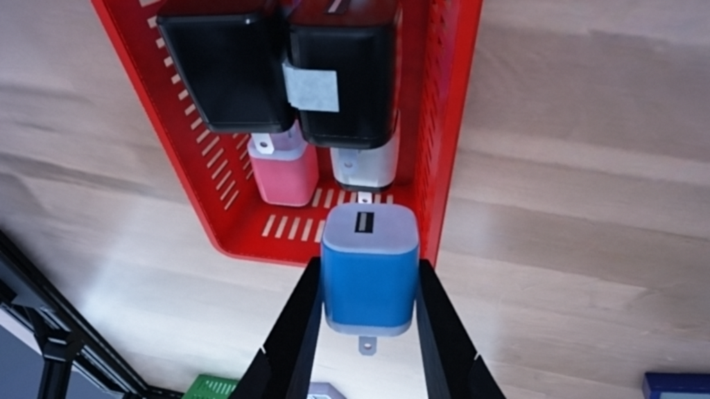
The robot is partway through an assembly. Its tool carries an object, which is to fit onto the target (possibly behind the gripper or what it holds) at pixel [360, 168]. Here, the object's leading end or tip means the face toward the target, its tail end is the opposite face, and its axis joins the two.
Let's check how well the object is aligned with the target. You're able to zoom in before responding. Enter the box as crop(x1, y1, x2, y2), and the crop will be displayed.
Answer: crop(280, 70, 540, 330)
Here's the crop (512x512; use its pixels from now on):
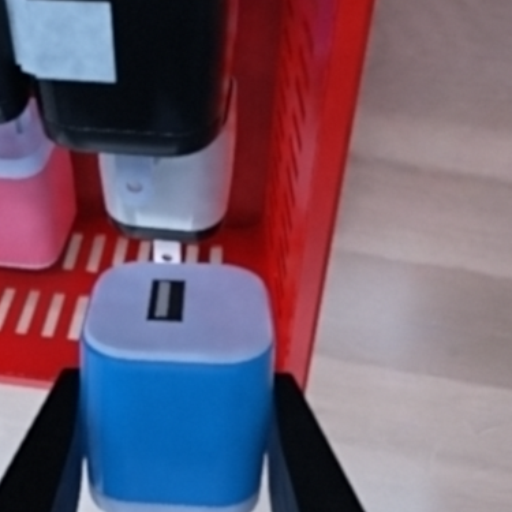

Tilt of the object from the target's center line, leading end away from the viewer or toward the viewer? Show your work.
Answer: If it were straight, the object would be seen about 52° from end-on
It's seen about 34° from end-on
Its tail end leans 52 - 34 = 18° toward the viewer, so its leading end points away from the viewer
Final answer: Away

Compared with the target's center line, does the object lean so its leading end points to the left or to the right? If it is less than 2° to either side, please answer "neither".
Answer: Left

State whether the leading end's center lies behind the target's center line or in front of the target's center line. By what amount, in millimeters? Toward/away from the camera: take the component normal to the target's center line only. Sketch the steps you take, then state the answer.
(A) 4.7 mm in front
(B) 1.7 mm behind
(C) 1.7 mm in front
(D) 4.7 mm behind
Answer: Leading end at (180, 336), target at (158, 193)
Gap along the axis ≈ 35.9 mm
Pushed straight on, it lands at (205, 210)
Its miss has a component of 5.9 px away from the viewer
Scale that way ≈ 3.38 px/mm
Offset = 5.9 / 3.38 = 1.7 mm
Final answer: B

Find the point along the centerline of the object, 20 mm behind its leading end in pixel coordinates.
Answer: (176, 404)

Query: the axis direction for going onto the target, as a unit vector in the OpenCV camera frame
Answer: [0.18, -0.70, 0.69]

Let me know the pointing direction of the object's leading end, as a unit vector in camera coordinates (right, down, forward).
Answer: [0.08, -0.47, 0.88]

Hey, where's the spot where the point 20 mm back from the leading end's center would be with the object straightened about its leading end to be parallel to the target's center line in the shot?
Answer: (163, 428)
